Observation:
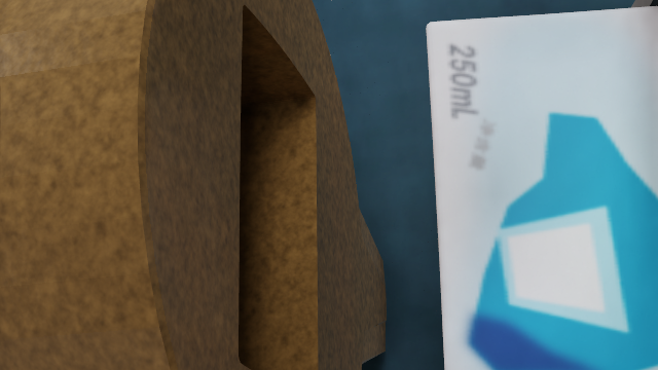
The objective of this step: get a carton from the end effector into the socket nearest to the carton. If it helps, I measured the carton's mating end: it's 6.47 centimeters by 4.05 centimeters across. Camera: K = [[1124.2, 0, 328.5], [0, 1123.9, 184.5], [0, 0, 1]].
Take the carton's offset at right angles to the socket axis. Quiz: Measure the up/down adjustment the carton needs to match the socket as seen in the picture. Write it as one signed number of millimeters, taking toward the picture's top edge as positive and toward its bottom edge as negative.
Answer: +5.4 mm
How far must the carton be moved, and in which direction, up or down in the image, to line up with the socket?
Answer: 5.4 mm up
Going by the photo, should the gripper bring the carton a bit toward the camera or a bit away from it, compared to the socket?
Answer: A bit away from the camera, 6.2 mm.
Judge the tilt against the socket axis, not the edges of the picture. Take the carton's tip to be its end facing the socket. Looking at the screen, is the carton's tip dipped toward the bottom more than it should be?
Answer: No
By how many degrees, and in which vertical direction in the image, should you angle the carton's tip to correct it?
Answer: 3.0° down
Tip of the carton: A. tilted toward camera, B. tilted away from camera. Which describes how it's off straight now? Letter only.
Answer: A
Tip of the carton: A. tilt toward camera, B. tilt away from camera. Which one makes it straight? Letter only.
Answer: B
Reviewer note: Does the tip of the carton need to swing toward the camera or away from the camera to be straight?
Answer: The tip needs to swing 10.4° away from the camera.
